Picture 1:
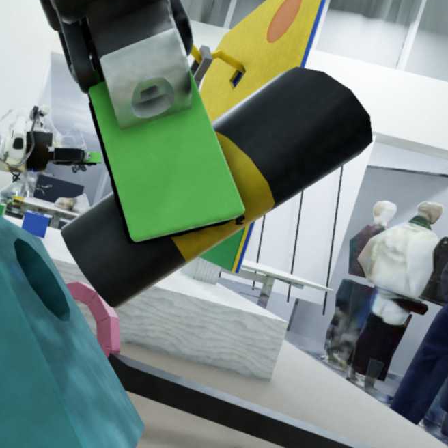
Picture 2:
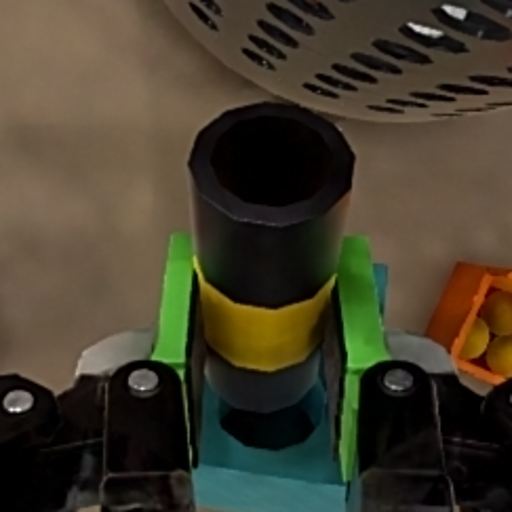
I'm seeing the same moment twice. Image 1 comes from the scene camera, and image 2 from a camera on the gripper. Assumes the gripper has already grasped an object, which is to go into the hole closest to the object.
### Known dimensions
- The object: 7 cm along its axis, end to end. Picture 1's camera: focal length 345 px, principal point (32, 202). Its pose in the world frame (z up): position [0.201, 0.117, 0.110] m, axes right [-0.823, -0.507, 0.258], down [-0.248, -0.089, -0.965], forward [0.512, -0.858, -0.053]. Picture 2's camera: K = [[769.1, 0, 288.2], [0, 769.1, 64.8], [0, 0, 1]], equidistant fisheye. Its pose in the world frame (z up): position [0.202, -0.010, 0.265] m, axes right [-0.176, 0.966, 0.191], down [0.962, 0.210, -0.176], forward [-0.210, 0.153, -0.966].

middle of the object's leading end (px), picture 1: (87, 266)
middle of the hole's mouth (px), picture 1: (42, 278)
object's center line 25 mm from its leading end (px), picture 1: (163, 216)
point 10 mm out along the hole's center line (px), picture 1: (71, 259)
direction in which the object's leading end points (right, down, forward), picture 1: [-0.80, 0.58, 0.17]
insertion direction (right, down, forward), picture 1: [-0.80, 0.57, 0.17]
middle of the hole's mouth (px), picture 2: (269, 398)
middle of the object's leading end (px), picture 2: (260, 361)
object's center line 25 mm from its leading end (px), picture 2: (263, 306)
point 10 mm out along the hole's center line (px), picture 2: (270, 381)
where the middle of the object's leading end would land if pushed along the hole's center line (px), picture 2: (259, 384)
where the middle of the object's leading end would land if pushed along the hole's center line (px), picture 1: (52, 290)

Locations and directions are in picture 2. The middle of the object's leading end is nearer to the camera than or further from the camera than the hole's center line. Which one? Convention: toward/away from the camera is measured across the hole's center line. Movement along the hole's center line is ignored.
further

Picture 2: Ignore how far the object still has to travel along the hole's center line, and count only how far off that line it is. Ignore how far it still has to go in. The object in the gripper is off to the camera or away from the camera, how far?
Away from the camera, 3.9 mm.

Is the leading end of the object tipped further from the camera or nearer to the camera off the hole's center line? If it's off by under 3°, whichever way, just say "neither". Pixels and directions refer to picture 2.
neither

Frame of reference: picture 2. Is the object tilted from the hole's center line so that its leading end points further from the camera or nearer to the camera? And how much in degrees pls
further, 1°

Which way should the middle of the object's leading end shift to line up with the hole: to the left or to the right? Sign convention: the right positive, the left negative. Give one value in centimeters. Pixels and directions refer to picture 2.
+0.25

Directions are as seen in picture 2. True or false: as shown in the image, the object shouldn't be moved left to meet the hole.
True
